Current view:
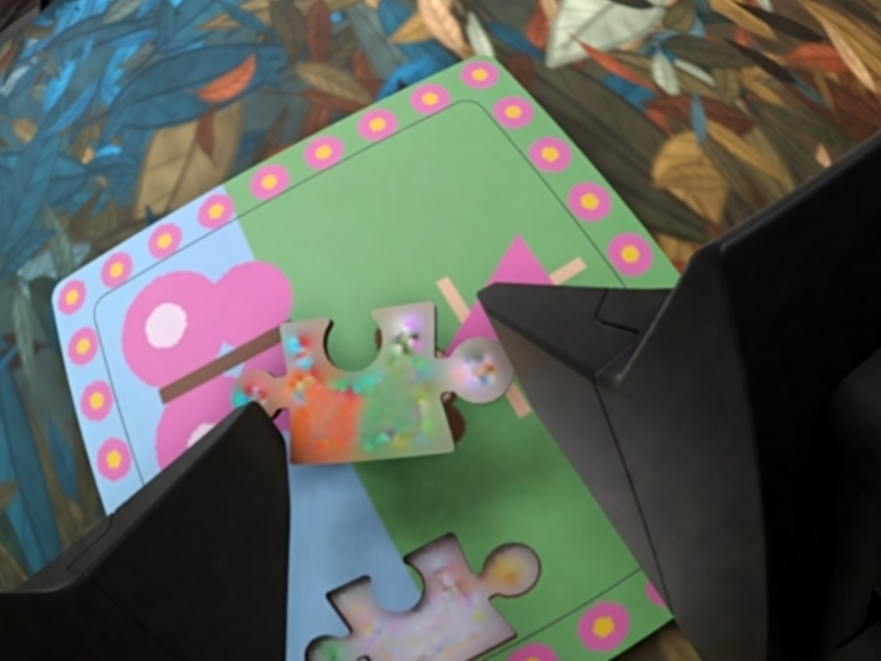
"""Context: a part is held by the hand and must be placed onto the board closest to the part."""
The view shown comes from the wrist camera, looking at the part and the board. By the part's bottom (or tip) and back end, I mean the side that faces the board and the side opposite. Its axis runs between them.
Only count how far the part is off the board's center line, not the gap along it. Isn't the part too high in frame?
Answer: No
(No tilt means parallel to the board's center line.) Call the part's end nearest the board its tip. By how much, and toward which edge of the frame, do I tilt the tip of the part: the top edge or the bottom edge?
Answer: 7° toward the bottom edge
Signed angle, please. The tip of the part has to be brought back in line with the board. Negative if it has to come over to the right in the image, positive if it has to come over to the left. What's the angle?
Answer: 6°
